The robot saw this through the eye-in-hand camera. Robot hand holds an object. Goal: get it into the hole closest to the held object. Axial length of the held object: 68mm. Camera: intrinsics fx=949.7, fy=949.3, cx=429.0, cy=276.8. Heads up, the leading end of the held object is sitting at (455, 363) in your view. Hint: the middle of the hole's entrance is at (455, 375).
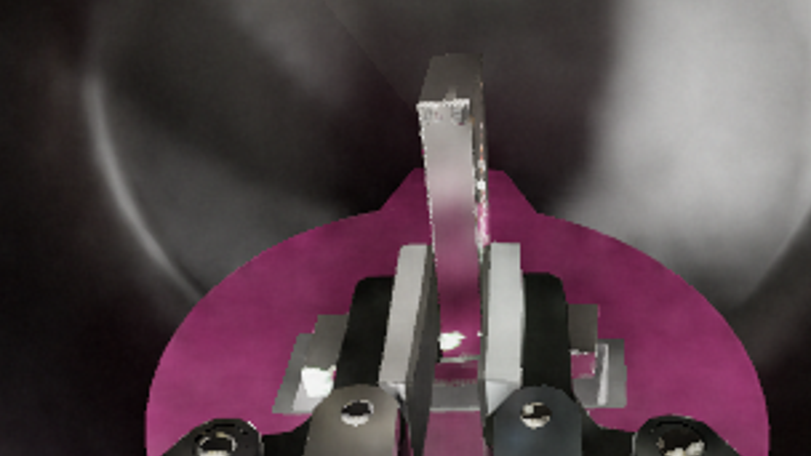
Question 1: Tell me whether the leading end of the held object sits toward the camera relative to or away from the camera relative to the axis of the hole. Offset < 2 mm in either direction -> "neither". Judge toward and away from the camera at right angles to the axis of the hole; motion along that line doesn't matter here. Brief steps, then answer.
Leading end at (455, 363), hole at (455, 375)
Gap along the axis ≈ 3.3 mm
Pushed straight in, it lands at (455, 375)
Its miss has a component of 0.5 px away from the camera
Scale that way ≈ 3.52 px/mm
Offset = 0.5 / 3.52 = 0.1 mm
Final answer: neither
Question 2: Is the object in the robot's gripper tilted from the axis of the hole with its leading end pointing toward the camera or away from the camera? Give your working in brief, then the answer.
If it were straight, the object would be seen about 46° from end-on
It's seen about 39° from end-on
Its rear end leans 46 - 39 = 7° toward the camera, so its leading end points away from the camera
Final answer: away
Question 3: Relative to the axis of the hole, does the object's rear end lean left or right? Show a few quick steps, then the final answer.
Leading end at (455, 363)
50 mm back along its center line: (432, 169)
If it were straight, that would be at (459, 148)
The difference has a component of 25.8 px left
At about 6.06 px/mm, that's 25.8 / 6.06 = 4.3 mm
Its rear end leans asin(4.3 / 50) = 5° that way, so its leading end points right
Final answer: left
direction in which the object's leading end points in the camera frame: [0.09, 0.70, 0.71]
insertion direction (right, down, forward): [0.00, 0.77, 0.63]
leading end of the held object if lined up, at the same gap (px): (455, 363)
